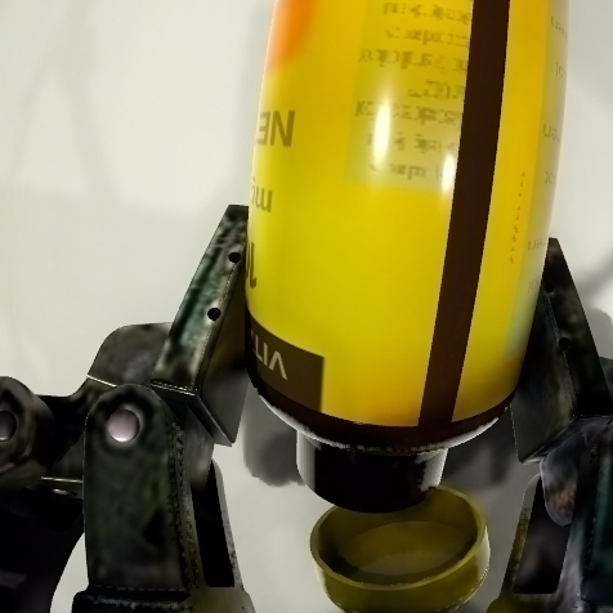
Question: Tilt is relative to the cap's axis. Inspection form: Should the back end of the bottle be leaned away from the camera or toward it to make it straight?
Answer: The back end should be leaned 13° away from the camera.
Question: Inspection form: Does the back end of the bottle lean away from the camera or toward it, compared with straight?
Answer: The back end leans 13° toward the camera.
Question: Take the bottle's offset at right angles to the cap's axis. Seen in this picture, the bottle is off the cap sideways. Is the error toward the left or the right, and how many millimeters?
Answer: Toward the left, 3 mm
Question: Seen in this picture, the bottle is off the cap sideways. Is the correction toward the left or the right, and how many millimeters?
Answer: Toward the right, 3 mm
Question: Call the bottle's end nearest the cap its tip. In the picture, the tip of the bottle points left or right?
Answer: left
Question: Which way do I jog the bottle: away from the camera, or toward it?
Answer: toward
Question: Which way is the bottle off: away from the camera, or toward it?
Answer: away
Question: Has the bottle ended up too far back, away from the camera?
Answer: Yes
